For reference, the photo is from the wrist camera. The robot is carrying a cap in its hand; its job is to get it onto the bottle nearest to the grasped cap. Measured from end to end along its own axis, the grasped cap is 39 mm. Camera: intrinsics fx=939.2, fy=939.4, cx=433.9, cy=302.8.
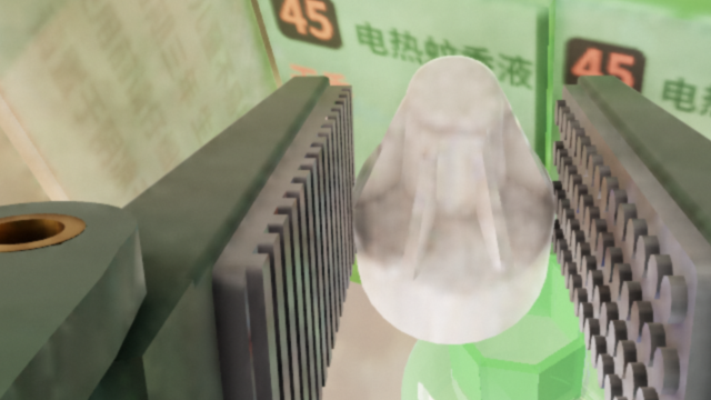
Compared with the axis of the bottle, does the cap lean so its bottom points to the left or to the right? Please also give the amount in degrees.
3.6 degrees left
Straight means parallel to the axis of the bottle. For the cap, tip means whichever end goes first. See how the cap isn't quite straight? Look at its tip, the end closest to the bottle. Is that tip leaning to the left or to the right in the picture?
Left
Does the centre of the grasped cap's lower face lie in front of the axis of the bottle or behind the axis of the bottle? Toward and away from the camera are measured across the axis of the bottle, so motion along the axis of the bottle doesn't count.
behind
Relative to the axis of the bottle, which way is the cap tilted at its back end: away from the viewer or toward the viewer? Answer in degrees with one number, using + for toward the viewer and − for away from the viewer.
9.0
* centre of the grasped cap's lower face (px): [452, 256]
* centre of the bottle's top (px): [520, 309]
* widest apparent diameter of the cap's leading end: 190 px
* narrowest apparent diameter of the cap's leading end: 168 px
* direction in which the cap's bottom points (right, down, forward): [0.01, 0.40, 0.92]
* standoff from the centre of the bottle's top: 5.3 mm
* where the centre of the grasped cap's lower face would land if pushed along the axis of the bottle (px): [455, 277]
